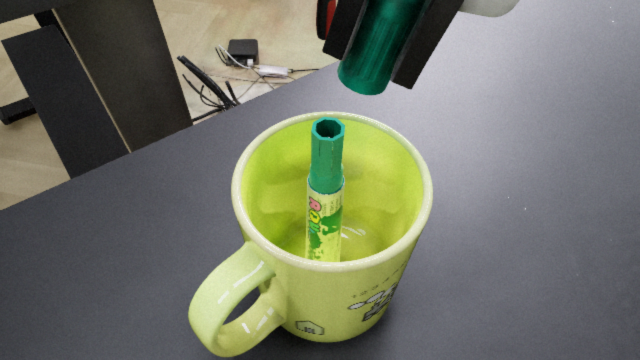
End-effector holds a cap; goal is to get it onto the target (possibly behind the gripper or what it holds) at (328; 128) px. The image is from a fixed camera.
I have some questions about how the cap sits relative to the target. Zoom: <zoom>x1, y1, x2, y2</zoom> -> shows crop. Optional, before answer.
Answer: <zoom>260, 0, 460, 200</zoom>
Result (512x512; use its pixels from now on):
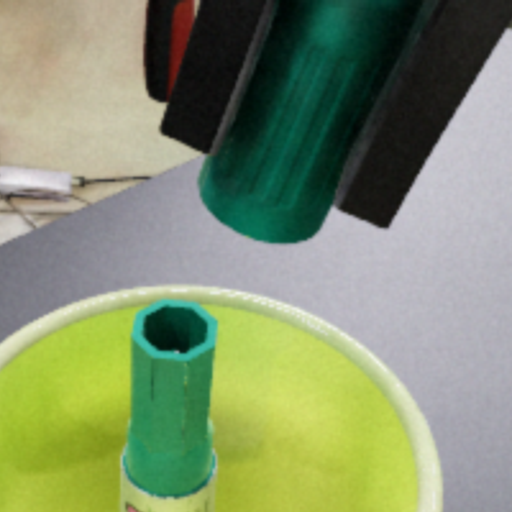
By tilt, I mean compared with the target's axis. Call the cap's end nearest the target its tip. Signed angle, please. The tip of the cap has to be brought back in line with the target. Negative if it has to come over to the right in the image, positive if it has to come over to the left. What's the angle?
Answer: -14°
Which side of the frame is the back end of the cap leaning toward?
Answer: Right
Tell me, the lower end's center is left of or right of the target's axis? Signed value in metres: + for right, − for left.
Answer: +0.0102
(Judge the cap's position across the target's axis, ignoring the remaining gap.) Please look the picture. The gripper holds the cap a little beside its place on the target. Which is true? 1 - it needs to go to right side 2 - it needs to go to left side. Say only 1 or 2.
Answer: 2
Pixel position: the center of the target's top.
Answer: (174, 328)
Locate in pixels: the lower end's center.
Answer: (260, 198)
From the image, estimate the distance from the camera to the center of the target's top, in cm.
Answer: 14.7 cm
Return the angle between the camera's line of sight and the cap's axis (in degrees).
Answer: 53°
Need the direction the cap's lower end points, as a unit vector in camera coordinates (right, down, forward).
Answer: [-0.25, 0.56, 0.79]
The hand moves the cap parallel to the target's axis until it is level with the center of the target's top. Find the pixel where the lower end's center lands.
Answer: (244, 328)
